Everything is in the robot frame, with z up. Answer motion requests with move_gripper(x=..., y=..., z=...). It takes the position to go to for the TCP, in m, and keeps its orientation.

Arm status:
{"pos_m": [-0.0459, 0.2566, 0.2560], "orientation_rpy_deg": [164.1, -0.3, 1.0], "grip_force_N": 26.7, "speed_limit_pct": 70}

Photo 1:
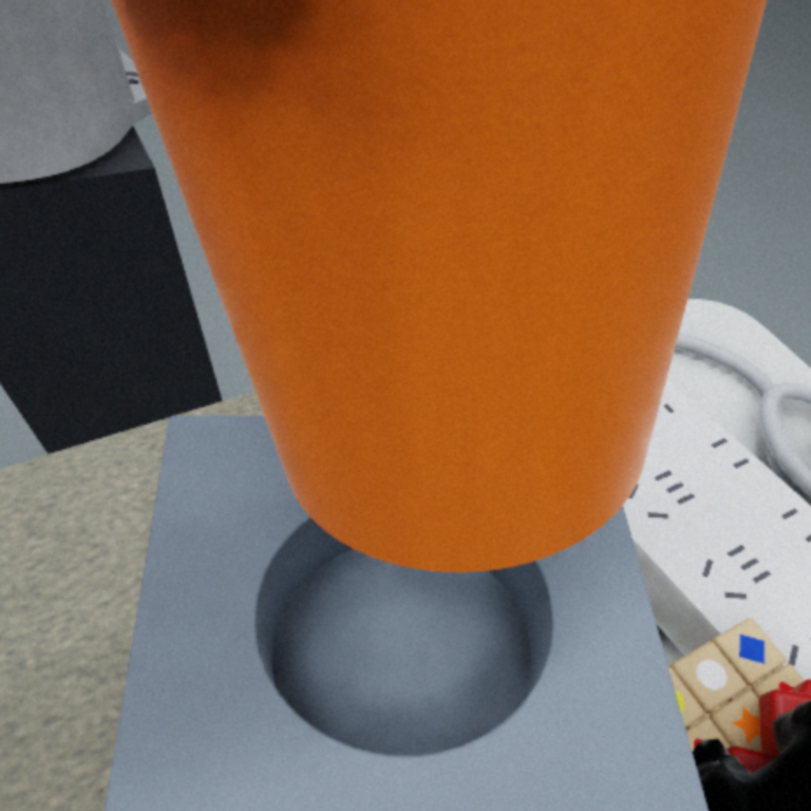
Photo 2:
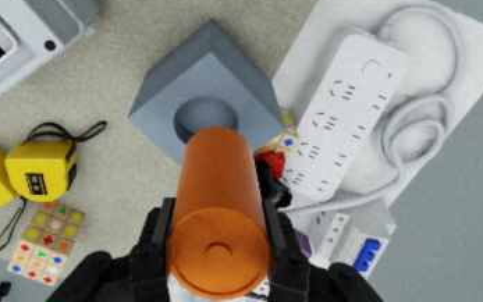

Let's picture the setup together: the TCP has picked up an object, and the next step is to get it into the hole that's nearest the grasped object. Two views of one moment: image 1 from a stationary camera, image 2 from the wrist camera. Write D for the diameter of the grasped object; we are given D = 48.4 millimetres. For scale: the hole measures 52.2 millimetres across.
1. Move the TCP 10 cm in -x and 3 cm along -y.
move_gripper(x=-0.1459, y=0.2266, z=0.2560)
